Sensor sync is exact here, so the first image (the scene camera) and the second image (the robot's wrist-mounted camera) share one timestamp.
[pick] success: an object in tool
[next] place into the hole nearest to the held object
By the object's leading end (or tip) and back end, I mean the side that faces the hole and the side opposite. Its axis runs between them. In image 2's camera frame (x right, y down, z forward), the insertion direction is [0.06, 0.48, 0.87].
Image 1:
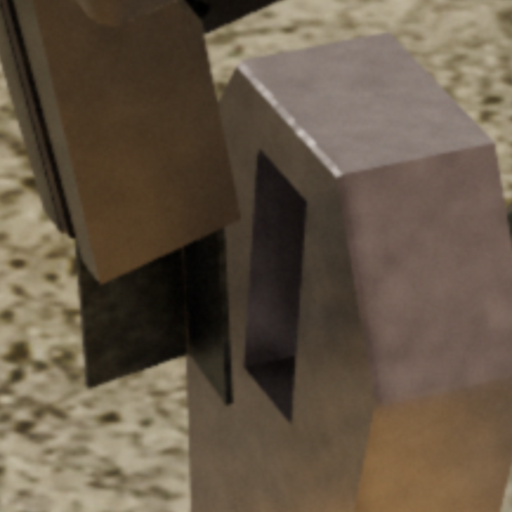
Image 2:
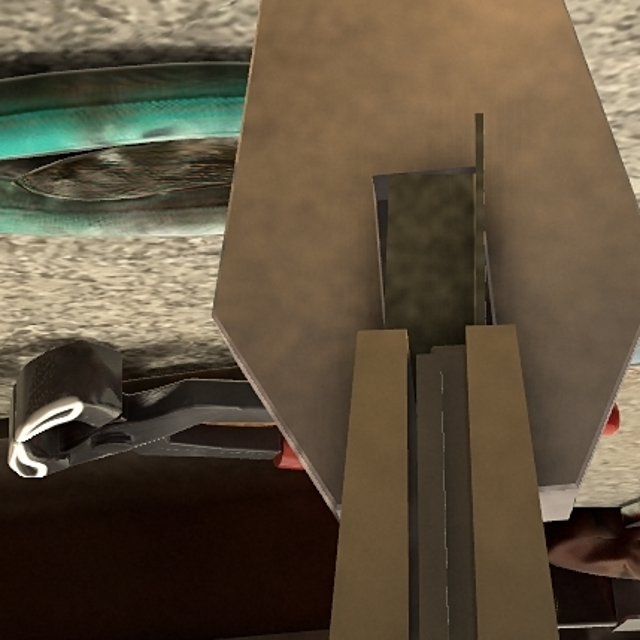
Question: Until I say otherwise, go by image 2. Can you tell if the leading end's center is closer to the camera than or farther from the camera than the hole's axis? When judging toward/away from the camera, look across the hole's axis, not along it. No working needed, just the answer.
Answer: closer
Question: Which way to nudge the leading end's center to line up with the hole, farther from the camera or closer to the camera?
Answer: farther
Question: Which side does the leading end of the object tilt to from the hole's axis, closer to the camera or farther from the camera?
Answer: closer
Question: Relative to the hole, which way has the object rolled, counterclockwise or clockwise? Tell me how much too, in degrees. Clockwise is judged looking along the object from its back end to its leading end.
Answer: 5.8° clockwise
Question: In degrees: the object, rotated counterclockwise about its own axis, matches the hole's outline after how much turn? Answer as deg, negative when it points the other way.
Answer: 5.8
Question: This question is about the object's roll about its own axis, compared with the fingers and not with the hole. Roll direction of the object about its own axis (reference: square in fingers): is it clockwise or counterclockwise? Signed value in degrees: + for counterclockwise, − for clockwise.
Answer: -2.2
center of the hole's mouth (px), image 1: (274, 286)
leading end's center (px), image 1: (208, 283)
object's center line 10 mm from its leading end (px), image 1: (115, 314)
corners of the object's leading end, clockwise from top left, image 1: (182, 159), (224, 215), (233, 403), (193, 347)
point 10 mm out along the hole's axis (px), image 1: (183, 306)
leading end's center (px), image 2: (435, 292)
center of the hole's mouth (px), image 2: (436, 293)
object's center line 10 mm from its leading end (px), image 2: (431, 242)
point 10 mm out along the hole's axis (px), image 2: (434, 260)
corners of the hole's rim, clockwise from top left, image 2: (372, 175), (477, 165), (507, 423), (392, 433)
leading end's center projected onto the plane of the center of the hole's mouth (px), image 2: (437, 315)
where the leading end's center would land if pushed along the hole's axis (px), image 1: (276, 268)
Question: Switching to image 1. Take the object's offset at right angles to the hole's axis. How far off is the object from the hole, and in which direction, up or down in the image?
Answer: 1.7 mm up
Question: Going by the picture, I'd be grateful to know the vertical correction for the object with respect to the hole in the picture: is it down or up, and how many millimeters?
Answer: Down, 1.7 mm
